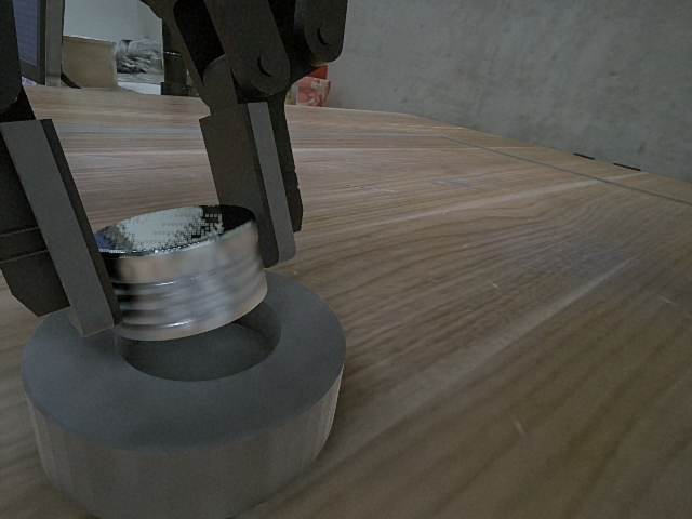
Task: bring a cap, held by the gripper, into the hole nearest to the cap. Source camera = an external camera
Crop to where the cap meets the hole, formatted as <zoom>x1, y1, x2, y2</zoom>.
<zoom>30, 160, 370, 500</zoom>
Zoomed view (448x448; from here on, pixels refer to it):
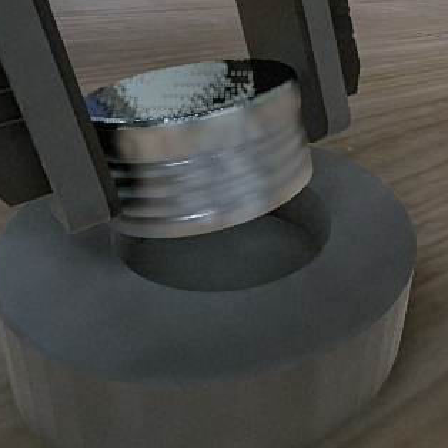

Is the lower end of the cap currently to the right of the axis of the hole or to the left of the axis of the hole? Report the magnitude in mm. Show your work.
Lower end at [213, 183], hole at [228, 219]
Gap along the axis ≈ 6.1 mm
Pushed straight in, it lands at [213, 212]
Its miss has a component of 14.5 px left
Scale that way ≈ 5.85 px/mm
Offset = 14.5 / 5.85 = 2.5 mm
Answer: left, 2.5 mm

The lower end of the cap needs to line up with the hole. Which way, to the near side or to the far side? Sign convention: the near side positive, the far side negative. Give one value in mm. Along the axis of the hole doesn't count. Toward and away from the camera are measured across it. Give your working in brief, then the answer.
Lower end at [213, 183], hole at [228, 219]
Gap along the axis ≈ 6.1 mm
Pushed straight in, it lands at [213, 212]
Its miss has a component of 8.2 px to the far side
Scale that way ≈ 3.19 px/mm
Offset = 8.2 / 3.19 = 2.6 mm
Answer: 2.6

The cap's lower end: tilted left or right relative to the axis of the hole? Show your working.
Lower end at [213, 183]
10 mm back along its center line: [200, 131]
If it were straight, that would be at [213, 133]
The difference has a component of 12.7 px left
At about 6.27 px/mm, that's 12.7 / 6.27 = 2.0 mm
Its top leans asin(2.0 / 10) = 12° that way, so its lower end points right
Answer: right

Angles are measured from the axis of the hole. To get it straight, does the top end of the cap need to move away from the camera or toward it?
Toward

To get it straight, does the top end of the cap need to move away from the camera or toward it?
Toward
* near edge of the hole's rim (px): [229, 291]
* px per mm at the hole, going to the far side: 3.2
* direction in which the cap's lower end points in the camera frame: [0.08, 0.93, 0.36]
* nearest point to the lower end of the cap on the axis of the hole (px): [228, 191]
